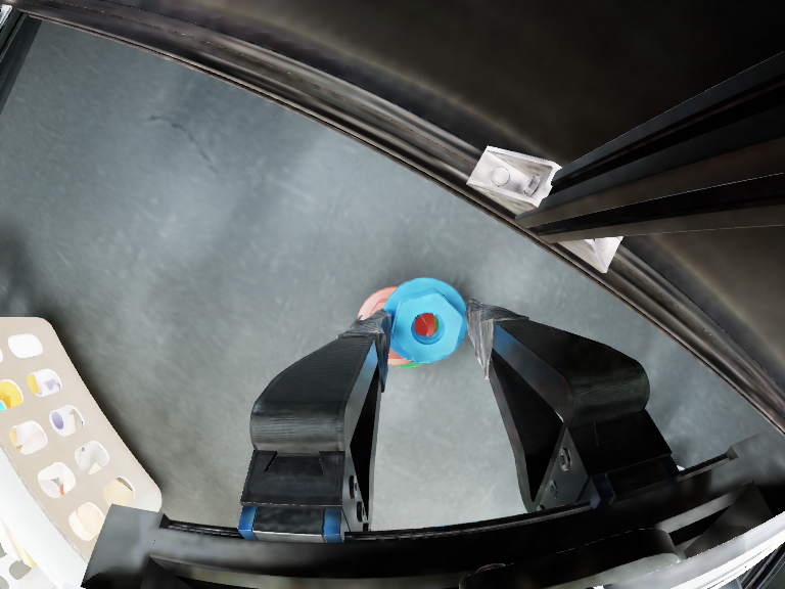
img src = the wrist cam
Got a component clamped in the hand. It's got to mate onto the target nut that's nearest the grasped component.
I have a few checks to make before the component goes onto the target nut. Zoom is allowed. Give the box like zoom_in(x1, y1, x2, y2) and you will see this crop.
zoom_in(310, 220, 510, 420)
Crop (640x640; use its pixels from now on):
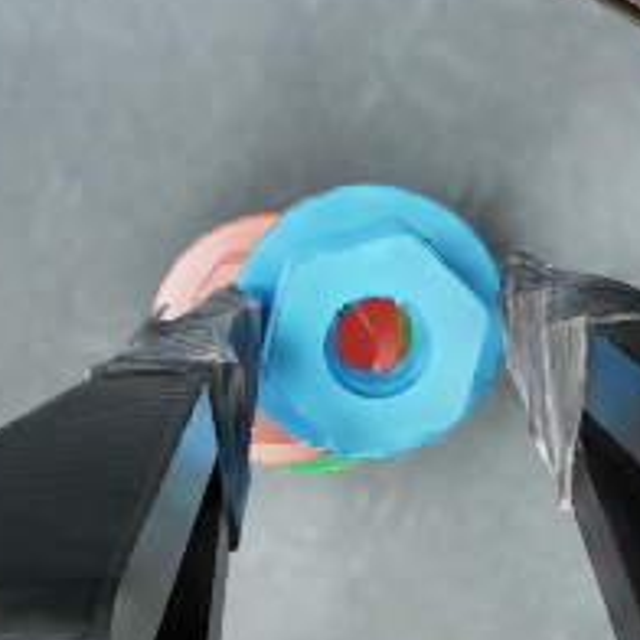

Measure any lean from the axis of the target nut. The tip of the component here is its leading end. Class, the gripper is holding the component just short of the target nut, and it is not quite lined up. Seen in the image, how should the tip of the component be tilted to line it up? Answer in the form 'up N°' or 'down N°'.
down 4.1°

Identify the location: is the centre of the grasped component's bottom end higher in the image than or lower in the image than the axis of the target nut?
Higher

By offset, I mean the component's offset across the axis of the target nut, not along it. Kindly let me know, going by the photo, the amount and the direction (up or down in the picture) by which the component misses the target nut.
Up, 4.9 mm
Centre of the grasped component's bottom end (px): (367, 321)
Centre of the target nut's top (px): (274, 354)
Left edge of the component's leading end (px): (228, 322)
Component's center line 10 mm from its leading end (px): (375, 340)
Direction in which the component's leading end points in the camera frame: [-0.01, -0.16, 0.99]
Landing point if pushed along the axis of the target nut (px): (365, 316)
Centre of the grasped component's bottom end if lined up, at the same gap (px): (274, 360)
